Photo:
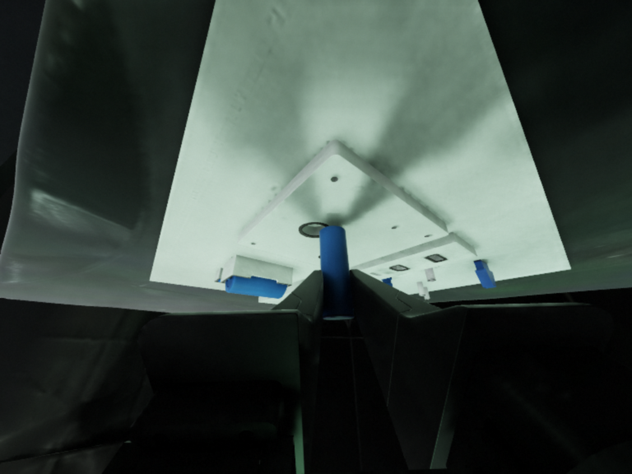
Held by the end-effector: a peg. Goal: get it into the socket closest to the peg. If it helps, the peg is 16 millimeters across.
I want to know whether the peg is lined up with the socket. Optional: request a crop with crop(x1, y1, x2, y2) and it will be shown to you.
crop(250, 130, 450, 330)
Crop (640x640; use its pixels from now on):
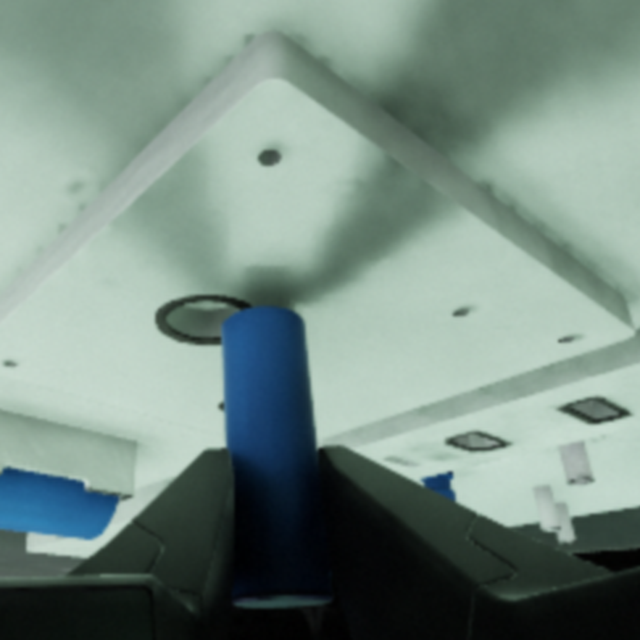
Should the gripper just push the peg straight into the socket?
Not yet. Move the peg 11 mm left and 10 mm farther from the camera. Then push it straight in.
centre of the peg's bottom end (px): (262, 325)
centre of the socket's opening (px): (207, 322)
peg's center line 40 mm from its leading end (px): (277, 541)
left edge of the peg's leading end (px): (220, 327)
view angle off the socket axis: 61°
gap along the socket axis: 6 mm
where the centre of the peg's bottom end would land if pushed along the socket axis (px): (261, 297)
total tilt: 2°
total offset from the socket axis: 15 mm
